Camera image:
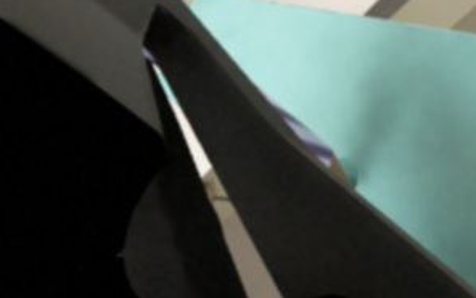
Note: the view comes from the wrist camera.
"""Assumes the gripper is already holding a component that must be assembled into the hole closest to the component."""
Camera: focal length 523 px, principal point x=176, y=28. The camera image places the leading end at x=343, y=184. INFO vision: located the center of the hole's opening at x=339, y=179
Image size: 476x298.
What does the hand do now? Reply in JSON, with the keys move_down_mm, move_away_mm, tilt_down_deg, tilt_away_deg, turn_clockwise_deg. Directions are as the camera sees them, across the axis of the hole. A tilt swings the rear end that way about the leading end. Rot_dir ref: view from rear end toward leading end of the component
{"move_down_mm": -0.6, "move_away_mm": 4.4, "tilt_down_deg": 12, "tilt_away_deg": 2, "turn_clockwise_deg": 0}
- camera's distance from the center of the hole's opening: 11.1 cm
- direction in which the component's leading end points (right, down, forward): [0.72, 0.59, 0.37]
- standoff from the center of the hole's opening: 0.29 cm
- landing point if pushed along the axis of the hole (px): x=355, y=189
